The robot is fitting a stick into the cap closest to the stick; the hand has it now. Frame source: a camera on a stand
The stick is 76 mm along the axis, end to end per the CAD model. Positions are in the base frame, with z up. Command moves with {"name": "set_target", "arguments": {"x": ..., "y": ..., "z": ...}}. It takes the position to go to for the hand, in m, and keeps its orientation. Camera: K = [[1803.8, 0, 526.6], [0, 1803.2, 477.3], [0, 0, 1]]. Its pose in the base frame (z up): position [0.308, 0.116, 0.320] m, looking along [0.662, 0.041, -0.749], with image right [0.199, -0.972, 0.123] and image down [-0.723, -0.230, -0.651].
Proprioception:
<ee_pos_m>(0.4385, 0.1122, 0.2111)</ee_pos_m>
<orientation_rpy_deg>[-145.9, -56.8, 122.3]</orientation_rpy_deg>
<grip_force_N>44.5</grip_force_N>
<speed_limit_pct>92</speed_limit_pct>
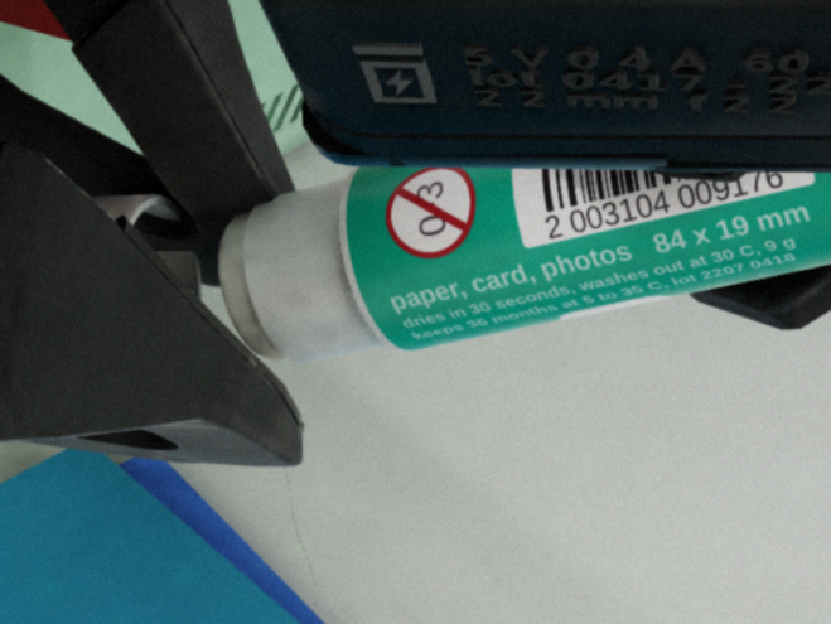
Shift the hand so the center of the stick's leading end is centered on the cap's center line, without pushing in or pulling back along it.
{"name": "set_target", "arguments": {"x": 0.4371, "y": 0.1125, "z": 0.2120}}
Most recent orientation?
[-145.9, -56.8, 122.3]
